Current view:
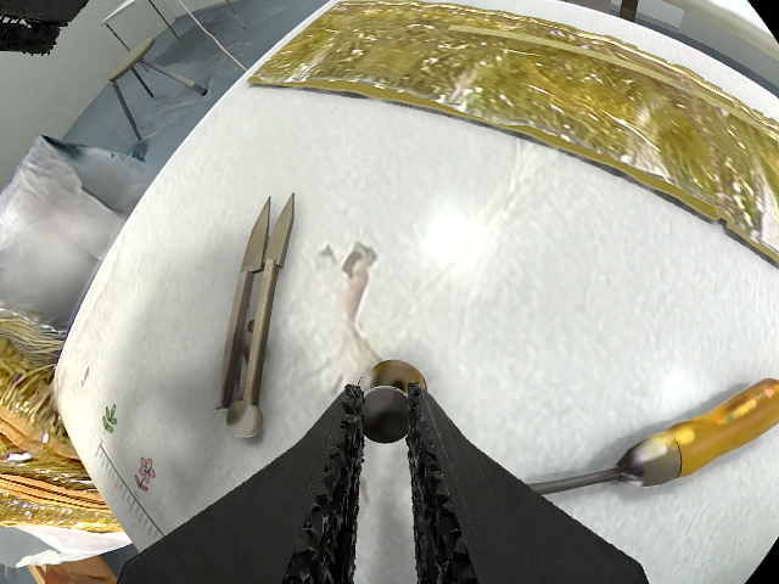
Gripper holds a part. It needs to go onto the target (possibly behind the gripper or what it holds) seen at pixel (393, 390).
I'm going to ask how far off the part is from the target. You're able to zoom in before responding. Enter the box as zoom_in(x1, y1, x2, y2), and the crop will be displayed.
zoom_in(310, 310, 500, 500)
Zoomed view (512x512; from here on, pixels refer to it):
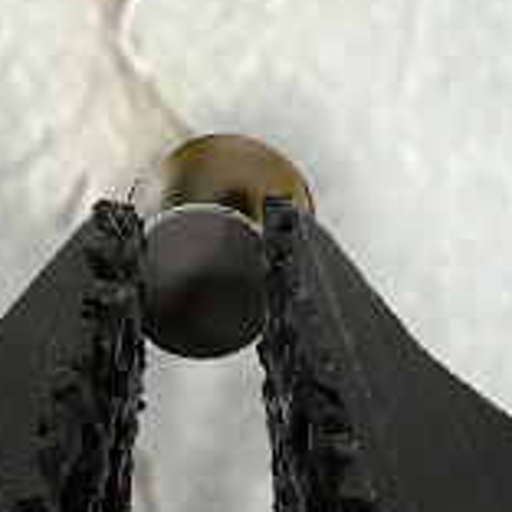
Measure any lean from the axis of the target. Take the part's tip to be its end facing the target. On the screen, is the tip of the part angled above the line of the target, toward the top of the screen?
Yes
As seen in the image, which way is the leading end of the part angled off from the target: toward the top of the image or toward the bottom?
top
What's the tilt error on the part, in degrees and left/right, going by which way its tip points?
13° left
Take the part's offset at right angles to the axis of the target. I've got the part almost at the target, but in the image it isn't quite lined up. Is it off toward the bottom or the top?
bottom
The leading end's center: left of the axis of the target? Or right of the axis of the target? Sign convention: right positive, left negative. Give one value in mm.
+3.3
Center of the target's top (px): (222, 216)
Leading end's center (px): (202, 277)
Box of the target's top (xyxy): [141, 133, 307, 301]
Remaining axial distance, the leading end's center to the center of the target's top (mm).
Unclear from nearly end-on: roughly 14 to 28 mm. A look from the side would settle it.
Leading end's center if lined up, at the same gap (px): (173, 202)
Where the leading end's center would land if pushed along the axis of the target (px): (246, 277)
